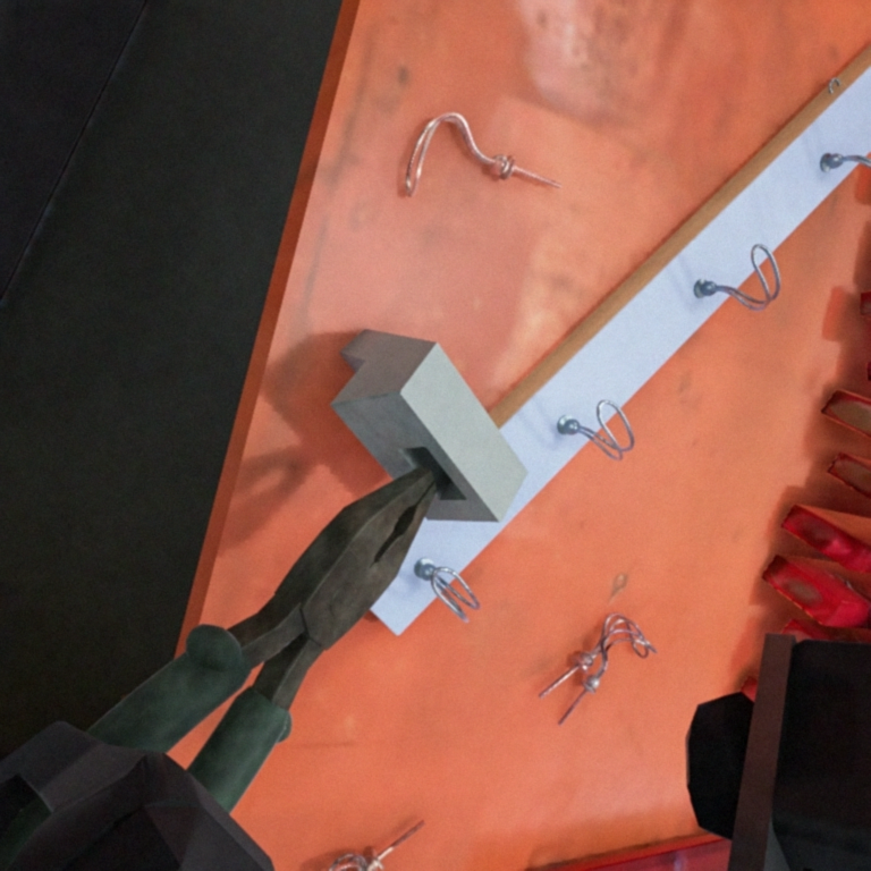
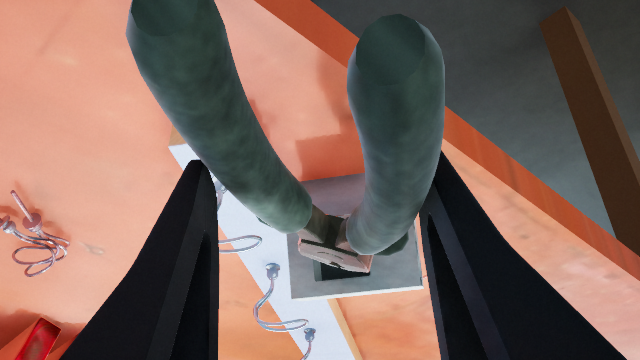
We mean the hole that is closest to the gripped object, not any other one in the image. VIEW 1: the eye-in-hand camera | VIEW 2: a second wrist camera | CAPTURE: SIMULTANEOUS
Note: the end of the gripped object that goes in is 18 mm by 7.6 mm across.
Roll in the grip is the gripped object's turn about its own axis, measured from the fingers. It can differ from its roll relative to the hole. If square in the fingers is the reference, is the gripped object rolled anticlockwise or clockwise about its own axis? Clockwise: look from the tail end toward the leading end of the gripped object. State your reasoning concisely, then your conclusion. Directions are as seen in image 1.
Across its leading end, its midline runs from (422, 475) to (435, 479)
Square in the fingers, that would run from (423, 477) to (434, 477)
So it's rolled about 20° clockwise
Answer: Clockwise
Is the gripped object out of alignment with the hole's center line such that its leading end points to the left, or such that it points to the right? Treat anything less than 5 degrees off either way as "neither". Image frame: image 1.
Right
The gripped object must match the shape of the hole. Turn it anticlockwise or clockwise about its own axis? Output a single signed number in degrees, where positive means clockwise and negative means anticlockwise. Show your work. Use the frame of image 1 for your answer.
Across its leading end, its midline runs from (422, 475) to (435, 479)
Matched to the hole, that would run from (423, 477) to (434, 477)
So it's rolled about 21° clockwise
Answer: -21
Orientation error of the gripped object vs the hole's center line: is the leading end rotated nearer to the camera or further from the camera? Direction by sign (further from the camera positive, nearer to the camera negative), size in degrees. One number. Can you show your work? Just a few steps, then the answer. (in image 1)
If it were straight, the gripped object would be seen about 61° from end-on
It's seen about 60° from end-on
Its tail end leans 61 - 60 = 1° nearer to the camera, so its leading end points further from the camera
Answer: 1
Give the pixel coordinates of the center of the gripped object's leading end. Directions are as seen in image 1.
(429, 477)
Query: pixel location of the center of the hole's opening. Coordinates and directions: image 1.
(432, 474)
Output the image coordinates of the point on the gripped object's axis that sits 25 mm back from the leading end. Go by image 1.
(375, 538)
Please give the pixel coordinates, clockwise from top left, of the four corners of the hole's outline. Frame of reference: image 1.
(397, 449), (425, 446), (467, 500), (439, 500)
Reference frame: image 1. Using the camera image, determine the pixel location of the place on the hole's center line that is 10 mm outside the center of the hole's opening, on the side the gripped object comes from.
(415, 500)
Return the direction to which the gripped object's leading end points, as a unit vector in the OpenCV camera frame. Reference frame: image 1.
[0.57, -0.62, 0.54]
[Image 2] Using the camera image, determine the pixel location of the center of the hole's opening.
(341, 263)
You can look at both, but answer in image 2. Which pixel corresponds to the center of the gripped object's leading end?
(341, 262)
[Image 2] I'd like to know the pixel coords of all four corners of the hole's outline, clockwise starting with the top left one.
(312, 251), (367, 245), (370, 275), (314, 281)
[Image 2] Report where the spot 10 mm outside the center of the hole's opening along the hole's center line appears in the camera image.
(336, 261)
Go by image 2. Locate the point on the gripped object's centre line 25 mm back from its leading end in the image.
(338, 251)
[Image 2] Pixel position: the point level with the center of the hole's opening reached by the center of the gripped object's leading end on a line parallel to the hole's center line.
(341, 263)
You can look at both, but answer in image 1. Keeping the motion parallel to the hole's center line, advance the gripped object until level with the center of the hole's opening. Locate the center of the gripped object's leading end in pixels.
(431, 473)
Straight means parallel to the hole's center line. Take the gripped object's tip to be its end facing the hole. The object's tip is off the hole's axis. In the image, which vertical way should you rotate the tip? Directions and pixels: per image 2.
Up
